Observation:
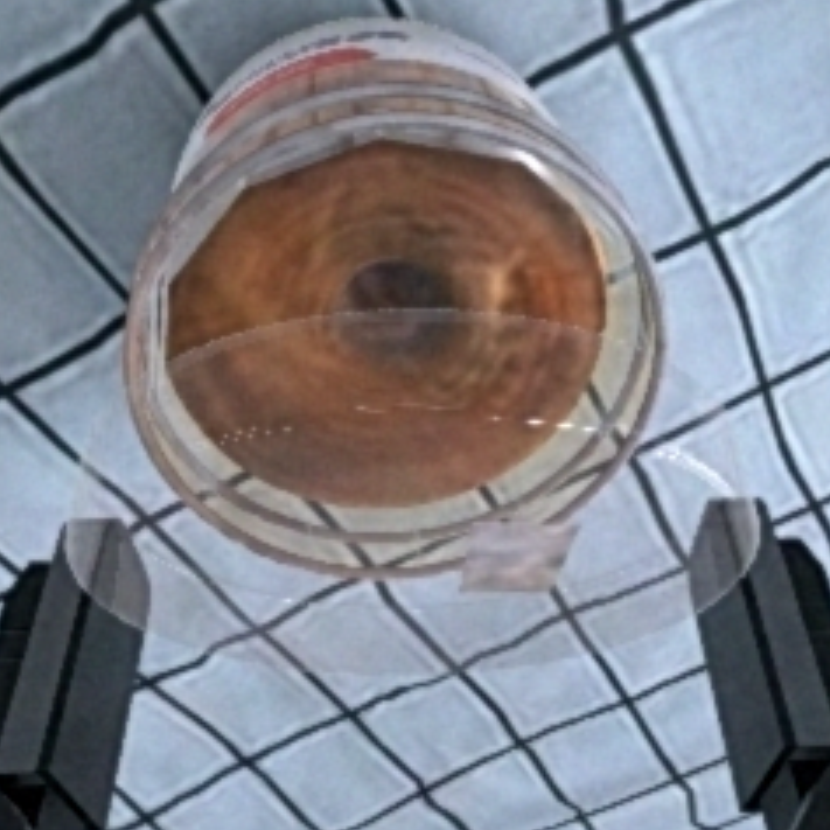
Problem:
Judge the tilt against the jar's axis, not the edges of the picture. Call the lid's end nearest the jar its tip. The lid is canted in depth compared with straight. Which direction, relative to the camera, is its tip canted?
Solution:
Toward the camera
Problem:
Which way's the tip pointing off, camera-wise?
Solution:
Toward the camera.
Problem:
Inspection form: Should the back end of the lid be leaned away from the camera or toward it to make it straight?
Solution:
The back end should be leaned 23° toward the camera.
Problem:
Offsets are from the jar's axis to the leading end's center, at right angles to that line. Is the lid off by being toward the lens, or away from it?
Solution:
Away from the lens, 3.5 mm.
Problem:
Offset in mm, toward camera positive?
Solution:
-3.5 mm
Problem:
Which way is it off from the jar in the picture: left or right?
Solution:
Left
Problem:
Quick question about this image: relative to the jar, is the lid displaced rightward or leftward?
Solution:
It's displaced leftward.
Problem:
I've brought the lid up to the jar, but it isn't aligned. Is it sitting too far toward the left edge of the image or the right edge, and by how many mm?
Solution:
The left edge, 1.2 mm
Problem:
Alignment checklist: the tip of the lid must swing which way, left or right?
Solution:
left
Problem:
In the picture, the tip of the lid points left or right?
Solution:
right
